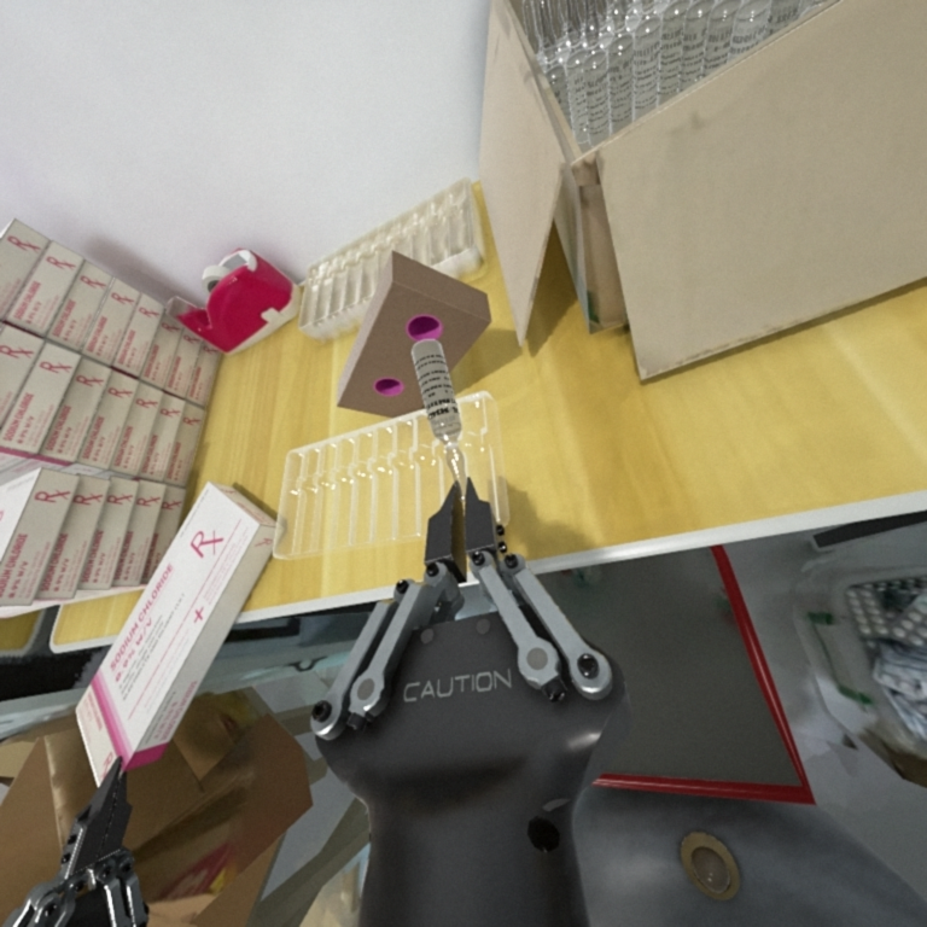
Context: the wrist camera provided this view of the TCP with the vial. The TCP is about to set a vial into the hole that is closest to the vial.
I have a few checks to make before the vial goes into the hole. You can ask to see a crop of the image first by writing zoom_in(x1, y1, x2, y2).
zoom_in(350, 270, 540, 460)
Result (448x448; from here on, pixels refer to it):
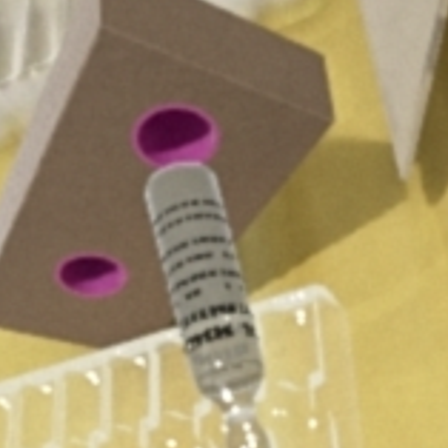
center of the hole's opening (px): [176, 139]
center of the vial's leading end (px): [179, 181]
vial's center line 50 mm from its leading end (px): [228, 369]
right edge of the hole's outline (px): [214, 137]
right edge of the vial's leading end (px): [214, 174]
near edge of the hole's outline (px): [174, 108]
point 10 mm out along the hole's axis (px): [178, 170]
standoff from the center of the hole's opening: 7.6 mm
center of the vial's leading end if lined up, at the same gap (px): [177, 163]
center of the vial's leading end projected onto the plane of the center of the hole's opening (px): [177, 157]
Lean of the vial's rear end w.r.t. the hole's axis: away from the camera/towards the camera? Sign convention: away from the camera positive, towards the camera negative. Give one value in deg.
13
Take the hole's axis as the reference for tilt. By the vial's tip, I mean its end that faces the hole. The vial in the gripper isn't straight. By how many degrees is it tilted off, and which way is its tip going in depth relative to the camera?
13°, tip toward the camera
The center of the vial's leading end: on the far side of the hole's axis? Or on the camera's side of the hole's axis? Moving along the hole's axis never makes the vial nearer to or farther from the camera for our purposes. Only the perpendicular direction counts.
far side
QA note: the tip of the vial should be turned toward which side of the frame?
Right
